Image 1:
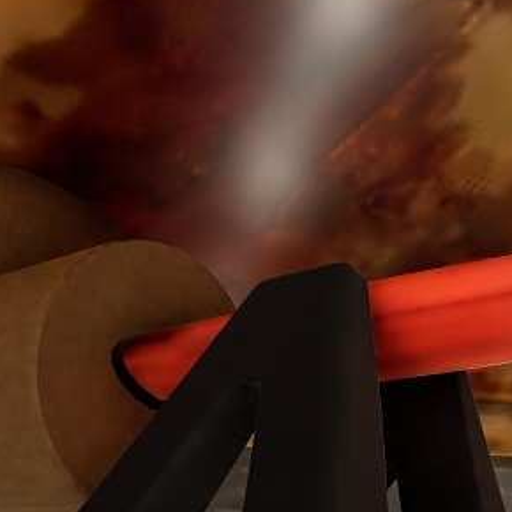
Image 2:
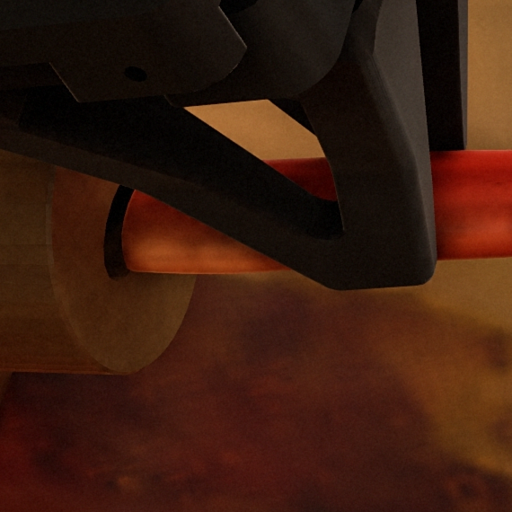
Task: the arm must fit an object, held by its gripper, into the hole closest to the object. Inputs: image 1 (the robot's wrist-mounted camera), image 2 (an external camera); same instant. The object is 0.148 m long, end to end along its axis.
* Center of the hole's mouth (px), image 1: (159, 375)
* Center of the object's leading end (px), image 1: (161, 373)
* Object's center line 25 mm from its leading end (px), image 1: (288, 350)
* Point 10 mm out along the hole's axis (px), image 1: (208, 367)
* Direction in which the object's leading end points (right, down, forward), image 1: [-0.77, 0.18, 0.61]
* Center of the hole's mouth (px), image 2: (128, 221)
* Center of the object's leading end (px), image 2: (133, 220)
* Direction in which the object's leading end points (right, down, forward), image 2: [-0.85, 0.03, 0.52]
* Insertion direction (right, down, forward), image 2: [-0.85, -0.02, 0.53]
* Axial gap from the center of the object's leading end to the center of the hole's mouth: 1 mm
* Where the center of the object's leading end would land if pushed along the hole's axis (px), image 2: (129, 220)
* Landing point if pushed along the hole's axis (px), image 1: (158, 373)

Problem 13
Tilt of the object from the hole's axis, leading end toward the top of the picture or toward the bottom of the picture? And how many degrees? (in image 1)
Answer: 1° down

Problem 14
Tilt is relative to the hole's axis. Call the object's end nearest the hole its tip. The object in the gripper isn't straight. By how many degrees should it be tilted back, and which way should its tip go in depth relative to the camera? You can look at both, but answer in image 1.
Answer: 3°, tip toward the camera

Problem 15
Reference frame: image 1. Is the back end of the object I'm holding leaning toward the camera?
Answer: Yes.

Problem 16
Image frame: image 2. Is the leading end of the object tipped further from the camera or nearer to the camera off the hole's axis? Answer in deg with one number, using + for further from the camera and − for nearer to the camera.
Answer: -1
